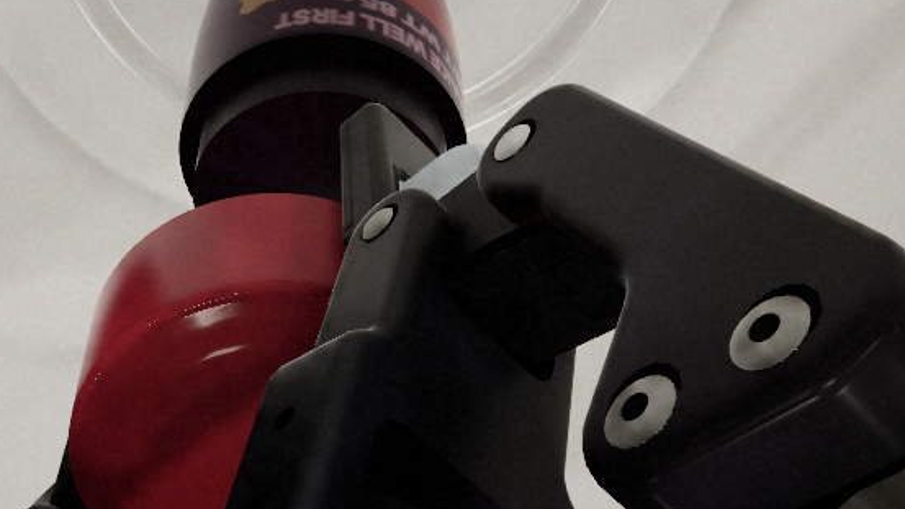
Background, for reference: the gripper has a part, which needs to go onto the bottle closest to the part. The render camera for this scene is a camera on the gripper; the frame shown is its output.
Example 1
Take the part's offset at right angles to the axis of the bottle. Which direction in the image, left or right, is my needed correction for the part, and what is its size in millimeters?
Right, 5.8 mm
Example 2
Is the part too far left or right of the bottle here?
left
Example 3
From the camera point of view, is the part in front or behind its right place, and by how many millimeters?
In front, 3.5 mm
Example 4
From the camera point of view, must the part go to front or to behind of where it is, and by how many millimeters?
To behind, 3.5 mm
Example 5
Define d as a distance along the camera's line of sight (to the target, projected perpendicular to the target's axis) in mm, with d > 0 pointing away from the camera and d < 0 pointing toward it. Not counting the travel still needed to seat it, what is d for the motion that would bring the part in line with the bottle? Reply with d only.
3.5
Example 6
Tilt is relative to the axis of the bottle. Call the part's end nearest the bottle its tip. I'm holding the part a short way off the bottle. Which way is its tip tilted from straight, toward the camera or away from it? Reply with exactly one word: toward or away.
away
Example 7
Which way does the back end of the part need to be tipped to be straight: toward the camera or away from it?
The back end needs to be tipped away from the camera.
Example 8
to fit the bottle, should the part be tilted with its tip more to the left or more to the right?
right
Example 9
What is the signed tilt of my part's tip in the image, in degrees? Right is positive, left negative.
-3°
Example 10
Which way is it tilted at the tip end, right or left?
left
